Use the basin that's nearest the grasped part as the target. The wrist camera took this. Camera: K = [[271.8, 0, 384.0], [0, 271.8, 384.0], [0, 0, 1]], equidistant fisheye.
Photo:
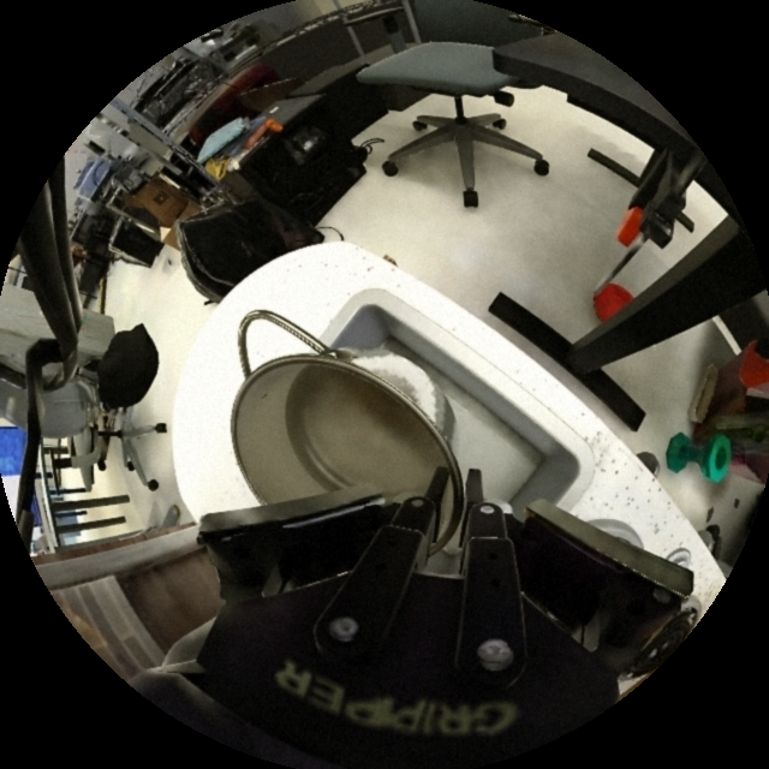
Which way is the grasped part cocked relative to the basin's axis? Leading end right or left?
right

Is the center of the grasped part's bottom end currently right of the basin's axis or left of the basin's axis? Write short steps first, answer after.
Leading end at [370, 431], basin at [411, 459]
Gap along the axis ≈ 30.3 mm
Pushed straight in, it lands at [383, 429]
Its miss has a component of 28.1 px left
Scale that way ≈ 1.28 px/mm
Offset = 28.1 / 1.28 = 22.0 mm
=> left

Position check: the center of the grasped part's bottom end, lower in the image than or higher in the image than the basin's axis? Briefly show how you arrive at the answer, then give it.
Leading end at [370, 431], basin at [411, 459]
Gap along the axis ≈ 30.3 mm
Pushed straight in, it lands at [383, 429]
Its miss has a component of 29.8 px up in the image
Scale that way ≈ 1.3 px/mm
Offset = 29.8 / 1.3 = 22.9 mm
=> higher

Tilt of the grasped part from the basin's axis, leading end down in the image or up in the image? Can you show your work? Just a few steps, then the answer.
Leading end at [370, 431]
50 mm back along its center line: [335, 474]
If it were straight, that would be at [337, 435]
The difference has a component of 39.8 px down in the image
At about 1.95 px/mm, that's 39.8 / 1.95 = 20.4 mm
Its back end leans asin(20.4 / 50) = 24° that way, so its leading end points up in the image
=> up

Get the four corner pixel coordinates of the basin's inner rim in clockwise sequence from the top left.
[366, 296], [586, 466], [450, 605], [265, 438]

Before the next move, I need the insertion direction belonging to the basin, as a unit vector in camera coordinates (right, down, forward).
[0.28, 0.11, 0.95]

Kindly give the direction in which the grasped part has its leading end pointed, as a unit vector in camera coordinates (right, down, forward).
[0.32, -0.31, 0.90]
